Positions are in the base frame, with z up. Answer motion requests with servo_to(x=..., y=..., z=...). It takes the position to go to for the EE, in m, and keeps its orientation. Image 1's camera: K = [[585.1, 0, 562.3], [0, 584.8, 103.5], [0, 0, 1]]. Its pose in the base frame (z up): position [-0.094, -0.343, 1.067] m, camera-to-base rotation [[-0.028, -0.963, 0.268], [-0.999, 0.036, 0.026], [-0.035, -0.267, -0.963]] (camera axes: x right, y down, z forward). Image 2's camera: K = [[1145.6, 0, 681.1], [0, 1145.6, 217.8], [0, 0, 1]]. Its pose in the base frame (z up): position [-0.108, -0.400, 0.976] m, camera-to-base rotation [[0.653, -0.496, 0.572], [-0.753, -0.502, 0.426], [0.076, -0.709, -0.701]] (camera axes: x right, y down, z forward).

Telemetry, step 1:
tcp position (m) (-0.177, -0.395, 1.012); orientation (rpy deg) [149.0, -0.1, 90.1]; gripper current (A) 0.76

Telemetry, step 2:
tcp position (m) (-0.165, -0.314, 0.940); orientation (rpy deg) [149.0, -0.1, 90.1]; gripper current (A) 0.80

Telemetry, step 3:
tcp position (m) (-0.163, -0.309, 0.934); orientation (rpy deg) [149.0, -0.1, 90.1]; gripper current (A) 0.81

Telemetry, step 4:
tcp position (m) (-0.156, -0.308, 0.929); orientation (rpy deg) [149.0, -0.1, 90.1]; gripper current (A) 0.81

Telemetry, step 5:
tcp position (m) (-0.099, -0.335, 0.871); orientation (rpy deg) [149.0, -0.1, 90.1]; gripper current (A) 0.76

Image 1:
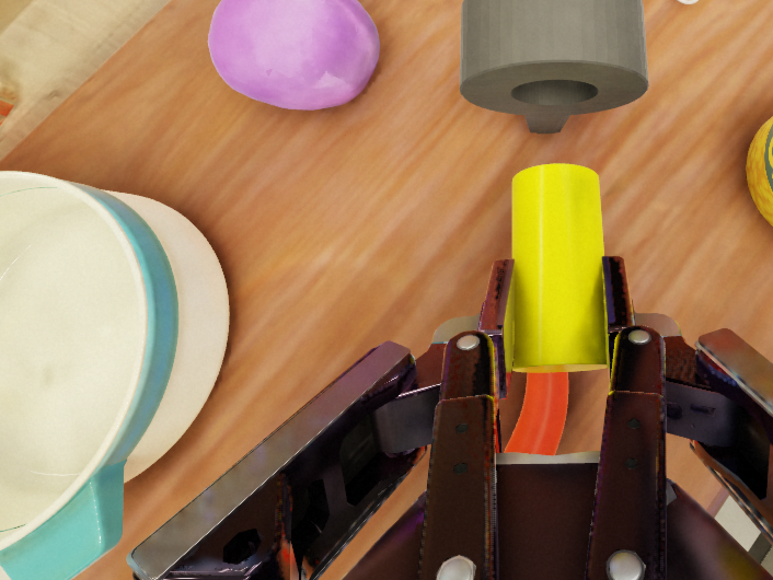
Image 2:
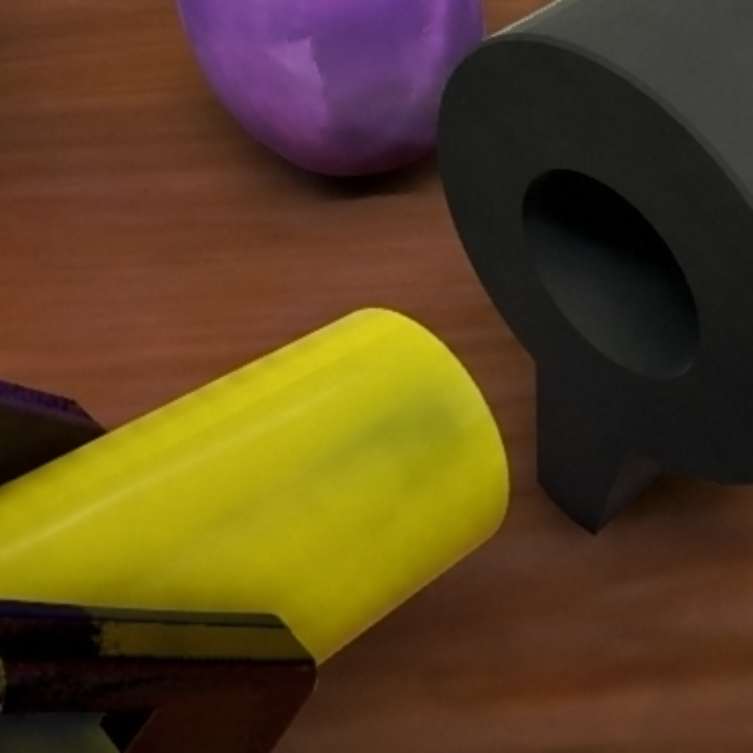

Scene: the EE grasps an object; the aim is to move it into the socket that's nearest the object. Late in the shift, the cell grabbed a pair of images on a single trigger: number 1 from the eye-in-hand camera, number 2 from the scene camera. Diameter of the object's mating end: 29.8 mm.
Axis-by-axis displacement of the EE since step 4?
(0.057, -0.027, -0.058)

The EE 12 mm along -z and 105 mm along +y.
servo_to(x=-0.099, y=-0.230, z=0.859)
